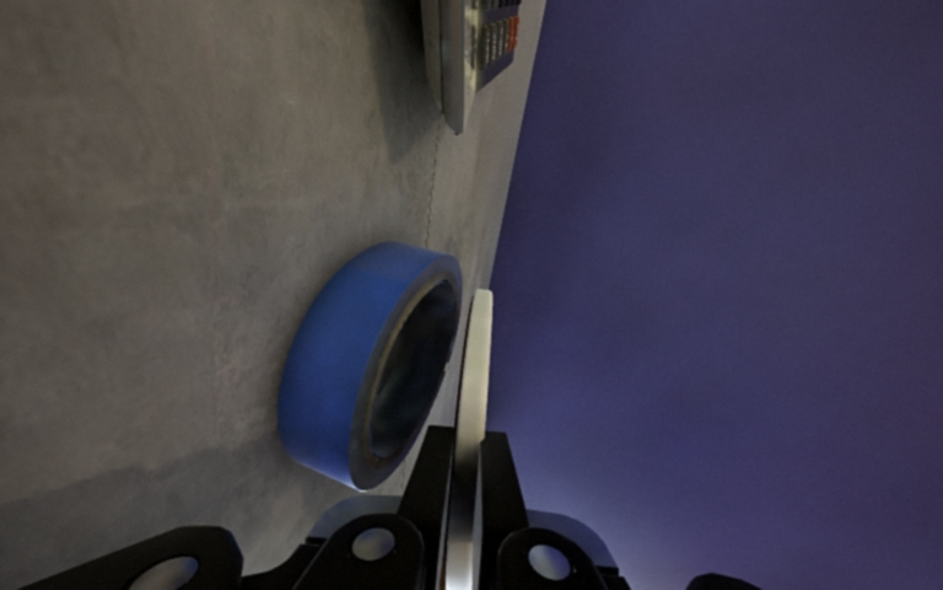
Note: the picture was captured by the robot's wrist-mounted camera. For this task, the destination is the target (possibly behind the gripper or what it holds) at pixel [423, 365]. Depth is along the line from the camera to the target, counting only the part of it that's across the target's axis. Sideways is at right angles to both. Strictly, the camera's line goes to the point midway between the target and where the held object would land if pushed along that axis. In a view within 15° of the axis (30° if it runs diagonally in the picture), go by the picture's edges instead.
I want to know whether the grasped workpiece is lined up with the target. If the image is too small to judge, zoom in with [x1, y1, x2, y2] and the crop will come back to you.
[220, 90, 720, 590]
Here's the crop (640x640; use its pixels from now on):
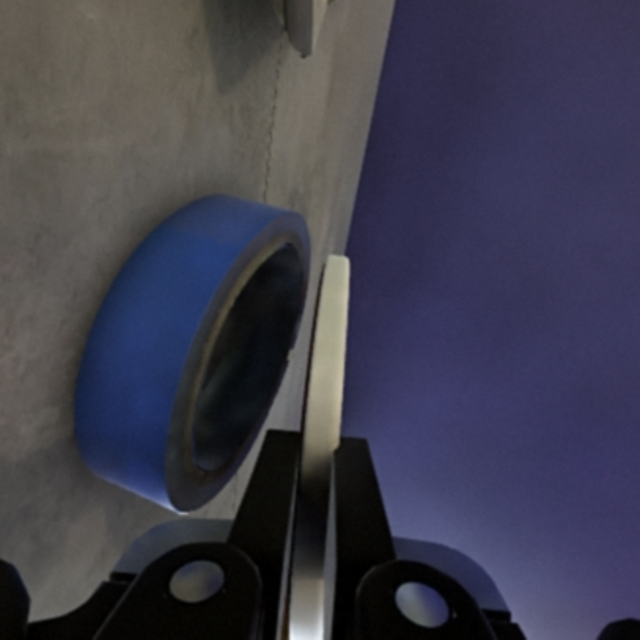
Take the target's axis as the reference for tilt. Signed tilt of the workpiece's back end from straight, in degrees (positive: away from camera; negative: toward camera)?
+5°
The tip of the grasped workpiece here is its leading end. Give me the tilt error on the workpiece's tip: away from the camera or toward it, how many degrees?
Toward the camera, 5°
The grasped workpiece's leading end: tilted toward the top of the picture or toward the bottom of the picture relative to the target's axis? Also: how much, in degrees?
13° down
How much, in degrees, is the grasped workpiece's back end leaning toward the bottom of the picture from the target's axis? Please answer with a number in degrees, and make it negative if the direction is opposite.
-13
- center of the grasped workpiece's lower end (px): [312, 416]
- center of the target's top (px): [261, 352]
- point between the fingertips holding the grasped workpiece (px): [312, 484]
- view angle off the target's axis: 73°
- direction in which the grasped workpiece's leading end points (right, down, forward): [-1.00, -0.08, 0.06]
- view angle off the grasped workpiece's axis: 87°
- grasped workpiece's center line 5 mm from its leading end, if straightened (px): [327, 421]
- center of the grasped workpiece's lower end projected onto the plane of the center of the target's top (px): [250, 393]
